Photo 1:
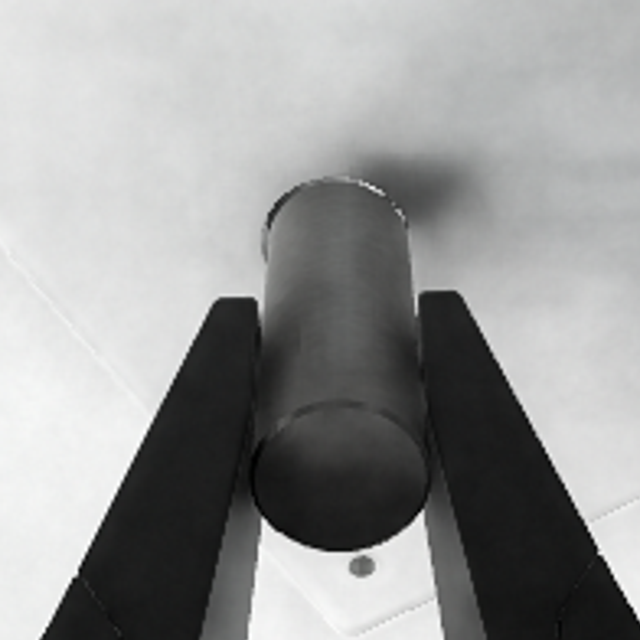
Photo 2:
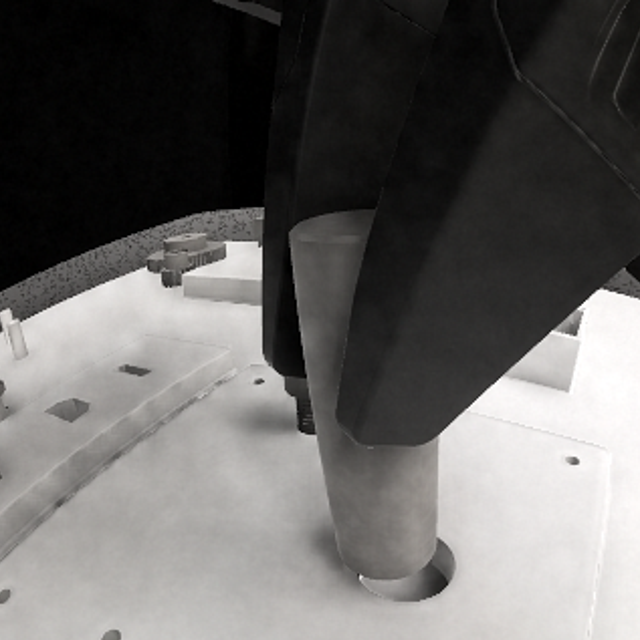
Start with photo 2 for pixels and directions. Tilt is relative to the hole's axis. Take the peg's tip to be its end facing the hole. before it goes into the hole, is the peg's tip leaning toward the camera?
no
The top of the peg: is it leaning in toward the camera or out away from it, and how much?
In toward the camera, 3.5 degrees
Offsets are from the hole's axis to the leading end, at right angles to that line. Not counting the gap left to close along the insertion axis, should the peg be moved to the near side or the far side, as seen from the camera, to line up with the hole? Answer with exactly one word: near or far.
far
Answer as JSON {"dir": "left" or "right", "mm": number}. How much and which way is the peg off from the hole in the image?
{"dir": "left", "mm": 3.1}
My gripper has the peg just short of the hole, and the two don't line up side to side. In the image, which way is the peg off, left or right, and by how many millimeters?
Left, 3.1 mm
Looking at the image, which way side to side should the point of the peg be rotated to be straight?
Left
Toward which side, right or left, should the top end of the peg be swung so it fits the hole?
right
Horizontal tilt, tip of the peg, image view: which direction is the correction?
Left
